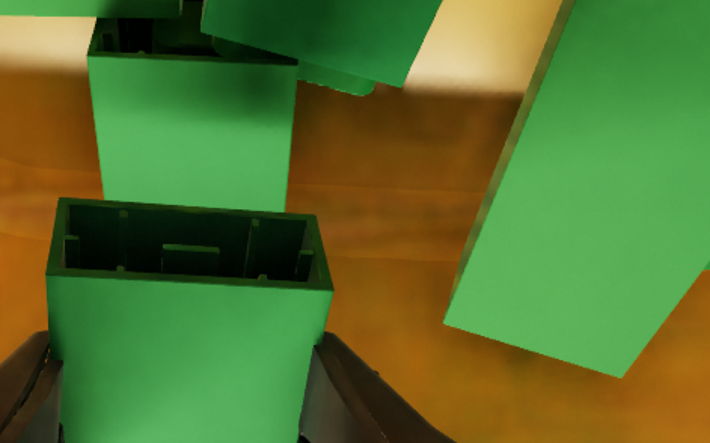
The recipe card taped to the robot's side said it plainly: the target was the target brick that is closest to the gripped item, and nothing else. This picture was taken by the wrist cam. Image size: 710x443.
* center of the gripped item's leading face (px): (179, 325)
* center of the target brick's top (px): (194, 167)
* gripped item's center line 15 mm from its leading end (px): (182, 401)
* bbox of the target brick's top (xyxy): [84, 53, 300, 258]
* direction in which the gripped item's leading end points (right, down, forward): [-0.08, -0.70, 0.71]
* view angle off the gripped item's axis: 39.6°
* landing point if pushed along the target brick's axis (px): (194, 164)
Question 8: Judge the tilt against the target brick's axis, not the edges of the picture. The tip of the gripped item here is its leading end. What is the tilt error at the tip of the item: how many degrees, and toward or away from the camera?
7.6° away from the camera
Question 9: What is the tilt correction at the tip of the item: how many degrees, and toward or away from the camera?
7.6° toward the camera
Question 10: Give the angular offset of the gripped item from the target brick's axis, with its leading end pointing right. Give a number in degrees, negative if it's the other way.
-4.4
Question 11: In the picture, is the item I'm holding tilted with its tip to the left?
Yes
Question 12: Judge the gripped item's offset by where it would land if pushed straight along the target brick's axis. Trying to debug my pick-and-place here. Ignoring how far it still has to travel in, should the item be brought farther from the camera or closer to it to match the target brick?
Farther
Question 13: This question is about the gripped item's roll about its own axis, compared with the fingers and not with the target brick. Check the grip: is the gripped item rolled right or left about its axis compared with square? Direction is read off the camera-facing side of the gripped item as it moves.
right
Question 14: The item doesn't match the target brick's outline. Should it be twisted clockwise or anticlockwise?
anticlockwise
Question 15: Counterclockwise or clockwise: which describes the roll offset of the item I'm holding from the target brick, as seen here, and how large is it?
Clockwise, 5.2°.
